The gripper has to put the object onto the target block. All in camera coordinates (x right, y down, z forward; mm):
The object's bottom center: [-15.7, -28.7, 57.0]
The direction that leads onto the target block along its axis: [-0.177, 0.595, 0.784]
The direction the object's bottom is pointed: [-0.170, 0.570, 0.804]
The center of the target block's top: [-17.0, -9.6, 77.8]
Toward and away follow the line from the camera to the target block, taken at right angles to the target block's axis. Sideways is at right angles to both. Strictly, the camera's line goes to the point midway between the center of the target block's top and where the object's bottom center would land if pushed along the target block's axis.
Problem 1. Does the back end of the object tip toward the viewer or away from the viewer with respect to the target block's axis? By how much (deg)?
Toward, 1.8°
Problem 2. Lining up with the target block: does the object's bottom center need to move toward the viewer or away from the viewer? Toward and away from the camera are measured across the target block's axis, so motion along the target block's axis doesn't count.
Toward
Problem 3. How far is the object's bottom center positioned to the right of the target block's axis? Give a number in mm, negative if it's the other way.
-3
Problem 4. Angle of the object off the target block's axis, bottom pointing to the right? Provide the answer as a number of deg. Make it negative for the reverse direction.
0.7
